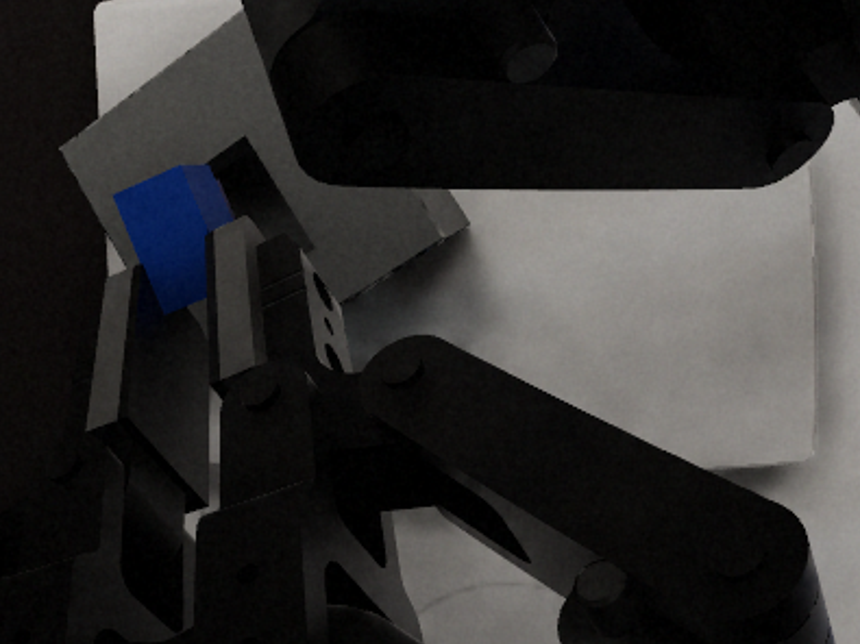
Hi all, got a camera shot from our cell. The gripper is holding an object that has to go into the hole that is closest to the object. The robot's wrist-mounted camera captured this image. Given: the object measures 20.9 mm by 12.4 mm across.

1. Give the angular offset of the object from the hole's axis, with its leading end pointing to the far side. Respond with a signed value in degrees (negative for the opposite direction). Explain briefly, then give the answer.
If it were straight, the object would be seen about 26° from end-on
It's seen about 16° from end-on
Its tail end leans 26 - 16 = 10° to the near side, so its leading end points to the far side
=> 10
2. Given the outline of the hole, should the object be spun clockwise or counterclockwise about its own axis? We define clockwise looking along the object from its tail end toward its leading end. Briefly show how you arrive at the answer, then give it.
Across its leading end, its midline runs from (199, 188) to (234, 272)
Matched to the hole, that would run from (192, 192) to (240, 269)
So it's rolled about 9° clockwise
=> counterclockwise
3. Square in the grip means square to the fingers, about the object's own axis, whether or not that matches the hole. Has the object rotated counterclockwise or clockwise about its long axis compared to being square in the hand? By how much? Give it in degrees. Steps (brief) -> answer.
Across its leading end, its midline runs from (199, 188) to (234, 272)
Square in the fingers, that would run from (198, 189) to (235, 272)
So it's rolled about 1° clockwise
=> clockwise, 1°
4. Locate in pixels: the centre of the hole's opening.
(245, 214)
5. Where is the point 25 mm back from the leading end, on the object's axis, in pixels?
(172, 240)
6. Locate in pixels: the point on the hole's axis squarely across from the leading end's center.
(215, 222)
